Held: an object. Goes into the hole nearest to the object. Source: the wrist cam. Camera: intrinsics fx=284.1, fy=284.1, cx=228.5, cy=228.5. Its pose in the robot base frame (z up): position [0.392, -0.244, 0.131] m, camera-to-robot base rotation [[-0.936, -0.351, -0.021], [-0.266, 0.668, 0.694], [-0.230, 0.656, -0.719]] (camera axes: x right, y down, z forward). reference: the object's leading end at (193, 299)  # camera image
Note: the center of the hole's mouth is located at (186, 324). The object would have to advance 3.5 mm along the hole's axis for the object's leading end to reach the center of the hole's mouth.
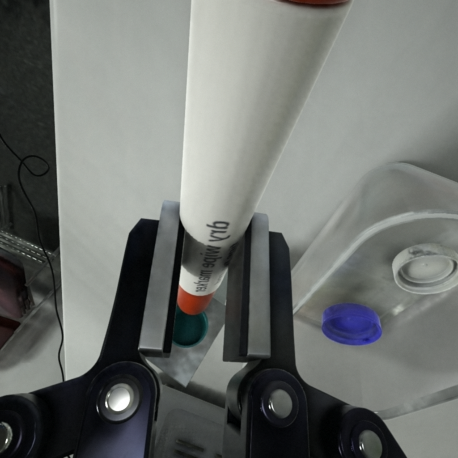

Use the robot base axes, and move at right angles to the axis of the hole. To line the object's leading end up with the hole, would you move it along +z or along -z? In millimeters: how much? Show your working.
Move right ≈ -2.1 mm, along [-0.95, -0.09, -0.29]
Move down in the image ≈ 11.5 mm, along [-0.31, 0.29, 0.91]
z: -2.1 × -0.29 + 11.5 × 0.91 = 11.1 mm
So: 11.1 mm +z

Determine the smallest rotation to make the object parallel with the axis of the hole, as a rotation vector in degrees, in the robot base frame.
[-3, 0, -1]

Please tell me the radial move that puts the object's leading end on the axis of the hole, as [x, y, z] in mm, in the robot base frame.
[-1.5, 3.6, 11.1]

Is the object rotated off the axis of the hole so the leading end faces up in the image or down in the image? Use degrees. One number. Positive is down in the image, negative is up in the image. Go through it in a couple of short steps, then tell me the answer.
Leading end at (193, 299)
50 mm back along its center line: (203, 257)
If it were straight, that would be at (204, 266)
The difference has a component of 8.6 px up in the image
At about 2.84 px/mm, that's 8.6 / 2.84 = 3.0 mm
Its rear end leans asin(3.0 / 50) = 3° that way, so its leading end points down in the image
So: 3

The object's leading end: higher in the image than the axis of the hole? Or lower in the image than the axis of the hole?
higher
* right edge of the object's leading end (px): (209, 299)
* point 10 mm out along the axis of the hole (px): (188, 321)
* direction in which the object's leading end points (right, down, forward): [-0.18, 0.49, 0.85]
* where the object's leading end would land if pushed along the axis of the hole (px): (192, 300)
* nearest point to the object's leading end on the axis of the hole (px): (187, 323)
